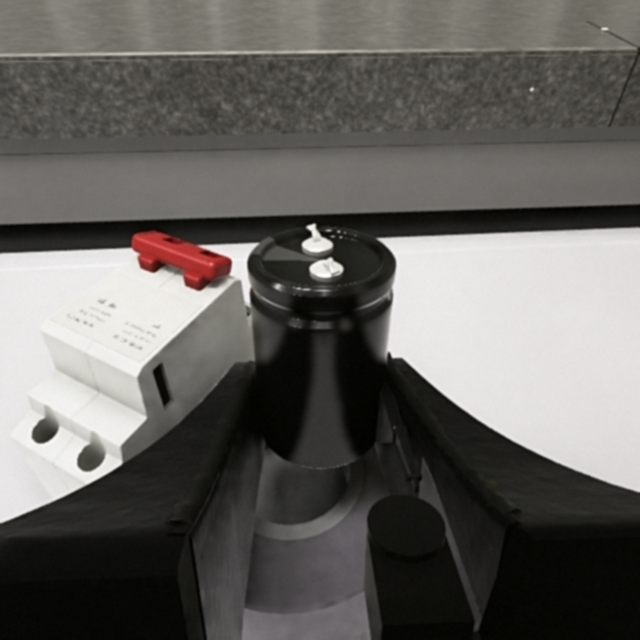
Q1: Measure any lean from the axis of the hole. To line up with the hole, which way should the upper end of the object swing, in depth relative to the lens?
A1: Toward the lens
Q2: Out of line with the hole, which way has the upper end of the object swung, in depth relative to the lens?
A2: Away from the lens
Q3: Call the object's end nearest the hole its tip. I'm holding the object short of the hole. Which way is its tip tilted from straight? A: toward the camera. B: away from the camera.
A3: A
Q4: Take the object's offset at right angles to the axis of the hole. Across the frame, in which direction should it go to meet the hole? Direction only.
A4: left
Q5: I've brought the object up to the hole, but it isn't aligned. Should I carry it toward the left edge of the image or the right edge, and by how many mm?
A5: The left edge, 7 mm
